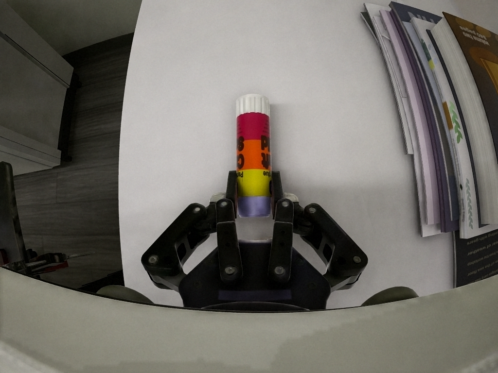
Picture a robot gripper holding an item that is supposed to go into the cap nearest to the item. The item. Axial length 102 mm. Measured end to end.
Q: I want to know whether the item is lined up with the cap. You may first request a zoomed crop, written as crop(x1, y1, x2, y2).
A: crop(180, 90, 350, 260)
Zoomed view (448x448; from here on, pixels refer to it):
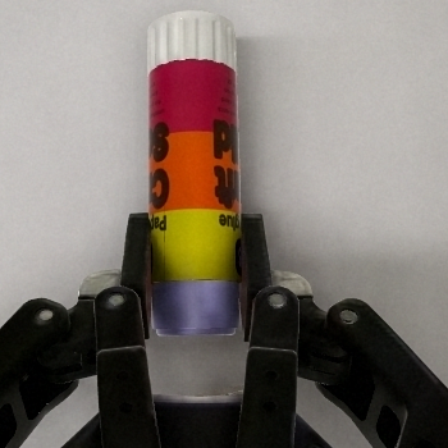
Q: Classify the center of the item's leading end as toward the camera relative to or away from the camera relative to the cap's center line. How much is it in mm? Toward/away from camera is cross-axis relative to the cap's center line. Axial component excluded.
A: Hard to tell from this view: somewhere between 33 mm toward and 9 mm toward. A closer look or another angle would help.
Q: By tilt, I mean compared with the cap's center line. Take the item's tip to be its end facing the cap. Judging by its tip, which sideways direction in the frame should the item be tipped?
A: Right
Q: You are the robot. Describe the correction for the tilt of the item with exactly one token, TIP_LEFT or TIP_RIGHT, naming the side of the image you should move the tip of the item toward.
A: TIP_RIGHT
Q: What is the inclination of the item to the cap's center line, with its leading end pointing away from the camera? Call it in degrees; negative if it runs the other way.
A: 1
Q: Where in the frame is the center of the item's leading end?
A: (196, 335)
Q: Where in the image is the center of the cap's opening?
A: (219, 392)
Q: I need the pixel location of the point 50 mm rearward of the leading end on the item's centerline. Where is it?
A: (193, 176)
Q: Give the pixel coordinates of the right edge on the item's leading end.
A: (235, 334)
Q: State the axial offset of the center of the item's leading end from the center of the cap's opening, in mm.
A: 20 mm
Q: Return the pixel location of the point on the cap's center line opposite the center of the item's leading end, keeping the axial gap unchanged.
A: (207, 333)
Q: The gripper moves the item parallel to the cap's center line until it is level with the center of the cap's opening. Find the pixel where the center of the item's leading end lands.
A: (208, 397)
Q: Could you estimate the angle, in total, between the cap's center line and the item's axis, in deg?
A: 11 degrees
